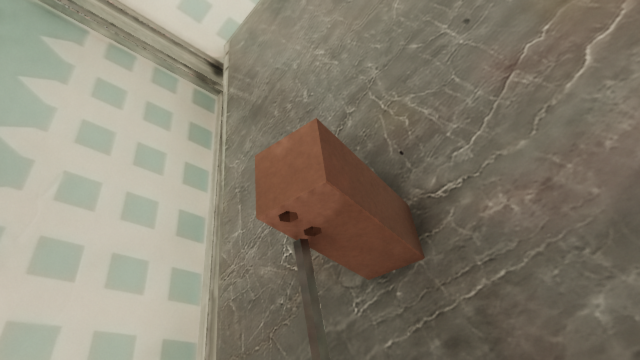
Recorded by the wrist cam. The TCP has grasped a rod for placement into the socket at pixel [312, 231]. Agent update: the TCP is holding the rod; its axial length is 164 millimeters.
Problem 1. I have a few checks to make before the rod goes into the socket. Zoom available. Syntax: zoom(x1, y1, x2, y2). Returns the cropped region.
zoom(230, 190, 380, 340)
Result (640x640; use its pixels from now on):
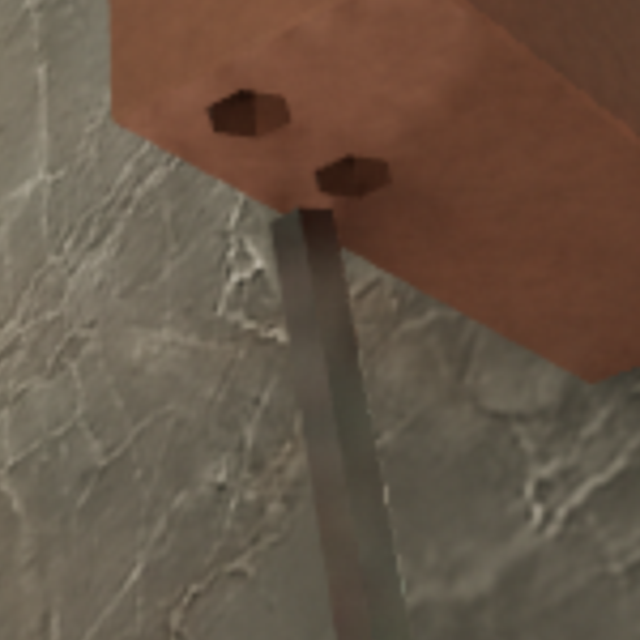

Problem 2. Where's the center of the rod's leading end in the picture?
[303, 224]

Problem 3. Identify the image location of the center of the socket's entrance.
[353, 177]

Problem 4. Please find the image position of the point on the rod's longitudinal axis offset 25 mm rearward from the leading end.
[363, 570]

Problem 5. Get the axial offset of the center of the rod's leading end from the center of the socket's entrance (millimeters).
4.6 mm

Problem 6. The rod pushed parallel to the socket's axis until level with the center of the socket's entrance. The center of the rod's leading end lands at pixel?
[298, 169]

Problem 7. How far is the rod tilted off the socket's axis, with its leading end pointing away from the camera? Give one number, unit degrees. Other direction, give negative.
1

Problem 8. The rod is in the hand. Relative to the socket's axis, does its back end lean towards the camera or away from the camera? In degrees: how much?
towards, 1°

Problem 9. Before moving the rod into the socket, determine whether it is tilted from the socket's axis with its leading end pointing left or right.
left

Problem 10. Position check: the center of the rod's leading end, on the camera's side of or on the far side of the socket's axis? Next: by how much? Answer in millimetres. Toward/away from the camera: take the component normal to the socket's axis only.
camera's side, 1.9 mm

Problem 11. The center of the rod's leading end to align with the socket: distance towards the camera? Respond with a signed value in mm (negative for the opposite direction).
-1.9

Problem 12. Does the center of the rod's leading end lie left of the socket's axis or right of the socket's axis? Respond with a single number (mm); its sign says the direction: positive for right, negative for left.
-4.0
